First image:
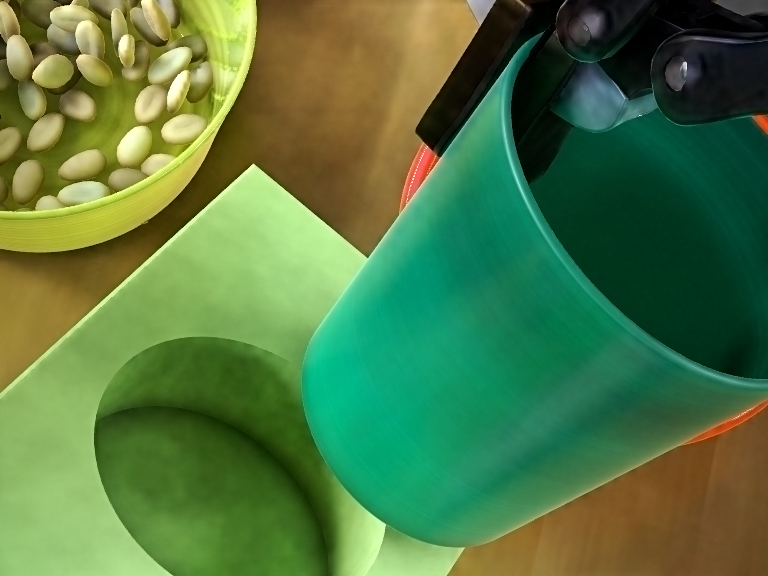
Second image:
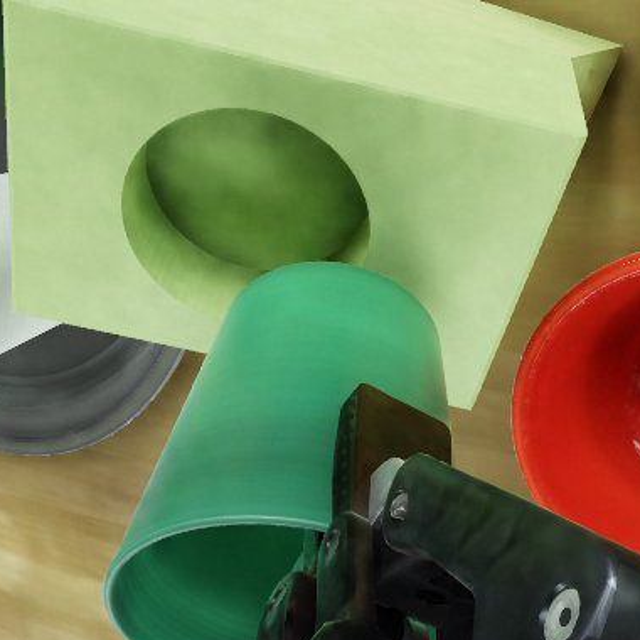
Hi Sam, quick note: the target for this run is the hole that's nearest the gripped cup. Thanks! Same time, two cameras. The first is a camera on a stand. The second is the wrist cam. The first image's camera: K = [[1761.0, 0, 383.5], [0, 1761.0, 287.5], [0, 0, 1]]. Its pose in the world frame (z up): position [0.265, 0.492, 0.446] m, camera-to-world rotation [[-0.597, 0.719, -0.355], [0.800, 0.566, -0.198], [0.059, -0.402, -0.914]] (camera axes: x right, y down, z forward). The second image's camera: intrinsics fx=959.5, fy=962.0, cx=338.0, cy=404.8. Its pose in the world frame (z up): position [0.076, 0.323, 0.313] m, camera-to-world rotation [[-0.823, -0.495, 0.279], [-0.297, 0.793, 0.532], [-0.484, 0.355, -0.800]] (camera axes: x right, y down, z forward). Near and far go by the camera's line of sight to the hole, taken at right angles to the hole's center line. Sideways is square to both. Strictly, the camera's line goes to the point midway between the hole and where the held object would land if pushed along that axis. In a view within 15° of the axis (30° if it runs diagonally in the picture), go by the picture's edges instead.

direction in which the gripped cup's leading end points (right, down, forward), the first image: [-0.54, 0.53, 0.66]
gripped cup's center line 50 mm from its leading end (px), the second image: [308, 497]
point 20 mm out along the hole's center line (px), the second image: [232, 272]
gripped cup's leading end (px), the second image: [331, 342]
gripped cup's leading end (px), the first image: [415, 425]
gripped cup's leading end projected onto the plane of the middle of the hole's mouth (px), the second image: [335, 314]
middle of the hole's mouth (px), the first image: [245, 467]
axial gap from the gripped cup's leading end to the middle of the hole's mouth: 11.9 mm
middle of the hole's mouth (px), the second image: [245, 226]
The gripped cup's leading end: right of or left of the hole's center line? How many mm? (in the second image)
right, 27.4 mm
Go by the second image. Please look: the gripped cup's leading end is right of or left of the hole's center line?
right
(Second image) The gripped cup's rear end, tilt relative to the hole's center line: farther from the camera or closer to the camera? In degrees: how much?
farther, 5°
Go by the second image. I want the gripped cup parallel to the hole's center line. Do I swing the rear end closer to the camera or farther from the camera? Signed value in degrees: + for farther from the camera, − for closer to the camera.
-5
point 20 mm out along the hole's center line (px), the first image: [289, 412]
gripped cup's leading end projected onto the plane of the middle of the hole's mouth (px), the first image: [387, 456]
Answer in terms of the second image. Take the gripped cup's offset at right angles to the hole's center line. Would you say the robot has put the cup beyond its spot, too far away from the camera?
Yes
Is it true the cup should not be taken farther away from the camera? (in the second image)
Yes
